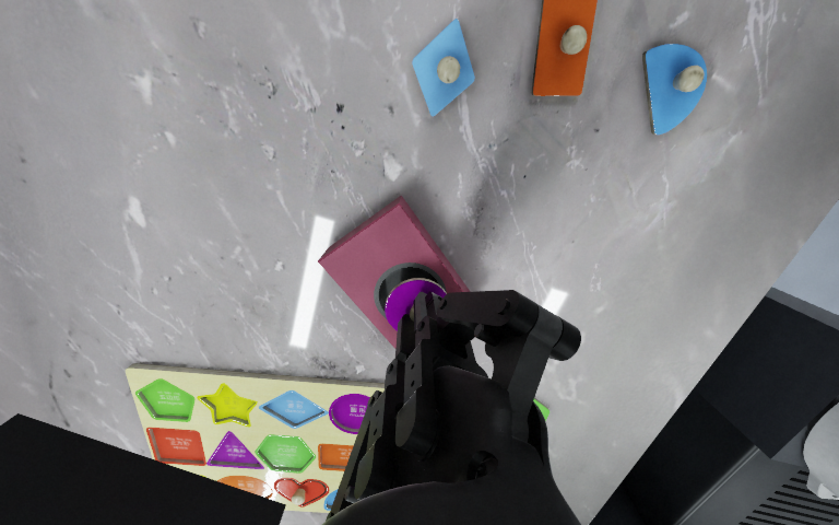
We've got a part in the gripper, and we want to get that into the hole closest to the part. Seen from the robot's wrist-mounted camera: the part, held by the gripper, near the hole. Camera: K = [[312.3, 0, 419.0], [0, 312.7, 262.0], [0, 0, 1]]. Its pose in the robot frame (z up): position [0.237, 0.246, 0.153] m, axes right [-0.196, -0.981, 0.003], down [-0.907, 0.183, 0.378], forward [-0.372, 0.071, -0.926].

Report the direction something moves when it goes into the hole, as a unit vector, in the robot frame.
[0.00, 0.00, -1.00]

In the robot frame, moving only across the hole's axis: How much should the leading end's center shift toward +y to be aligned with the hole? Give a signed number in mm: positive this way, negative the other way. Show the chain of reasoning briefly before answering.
Move to the right ≈ -5.0 mm, along [-0.23, -0.97, 0.00]
Move further from the camera ≈ -2.0 mm, along [-0.97, 0.23, 0.00]
y: -5.0 × -0.97 + -2.0 × 0.23 = 4.4 mm
Answer: +4.4

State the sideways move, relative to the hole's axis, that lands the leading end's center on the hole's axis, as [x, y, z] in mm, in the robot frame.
[3.0, 4.5, 0.0]

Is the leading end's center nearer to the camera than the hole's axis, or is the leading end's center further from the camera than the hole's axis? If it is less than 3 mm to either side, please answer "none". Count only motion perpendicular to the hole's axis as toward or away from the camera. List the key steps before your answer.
Leading end at (417, 306), hole at (410, 296)
Gap along the axis ≈ 10.4 mm
Pushed straight in, it lands at (417, 299)
Its miss has a component of 2.5 px further from the camera
Scale that way ≈ 1.29 px/mm
Offset = 2.5 / 1.29 = 1.9 mm
Answer: none

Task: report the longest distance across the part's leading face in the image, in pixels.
65 px

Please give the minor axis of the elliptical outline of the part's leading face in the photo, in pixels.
56 px

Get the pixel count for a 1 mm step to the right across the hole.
1.5

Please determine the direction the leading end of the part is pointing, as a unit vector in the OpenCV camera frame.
[-0.07, -0.39, 0.92]
